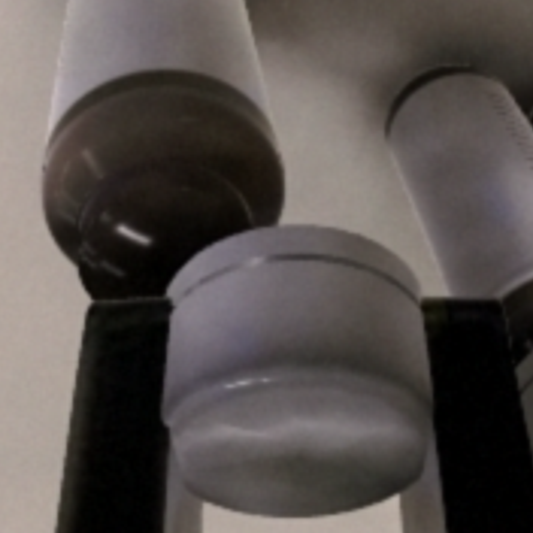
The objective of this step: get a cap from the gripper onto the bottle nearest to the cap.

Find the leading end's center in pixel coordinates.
(294, 316)
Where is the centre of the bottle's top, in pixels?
(167, 266)
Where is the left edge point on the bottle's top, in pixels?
(79, 278)
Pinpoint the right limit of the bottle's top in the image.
(257, 254)
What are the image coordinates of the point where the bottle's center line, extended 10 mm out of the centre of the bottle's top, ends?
(172, 349)
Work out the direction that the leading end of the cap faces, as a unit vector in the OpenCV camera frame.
[-0.01, -0.80, 0.60]
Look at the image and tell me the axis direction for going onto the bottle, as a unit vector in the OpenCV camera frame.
[-0.12, -0.75, 0.65]
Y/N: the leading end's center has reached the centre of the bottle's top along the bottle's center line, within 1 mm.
no
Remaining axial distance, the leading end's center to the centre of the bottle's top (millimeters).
8.6 mm
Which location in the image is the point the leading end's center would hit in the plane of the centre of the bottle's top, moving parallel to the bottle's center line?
(280, 247)
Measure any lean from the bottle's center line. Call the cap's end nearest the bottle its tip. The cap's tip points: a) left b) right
b
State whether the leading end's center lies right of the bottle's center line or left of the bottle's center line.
right
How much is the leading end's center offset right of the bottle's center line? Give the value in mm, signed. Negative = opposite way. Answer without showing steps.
10.2
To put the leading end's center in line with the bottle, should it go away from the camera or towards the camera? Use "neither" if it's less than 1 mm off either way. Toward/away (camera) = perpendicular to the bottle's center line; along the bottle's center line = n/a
neither
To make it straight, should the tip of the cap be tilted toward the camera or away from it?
The tip should be tilted 3° away from the camera.
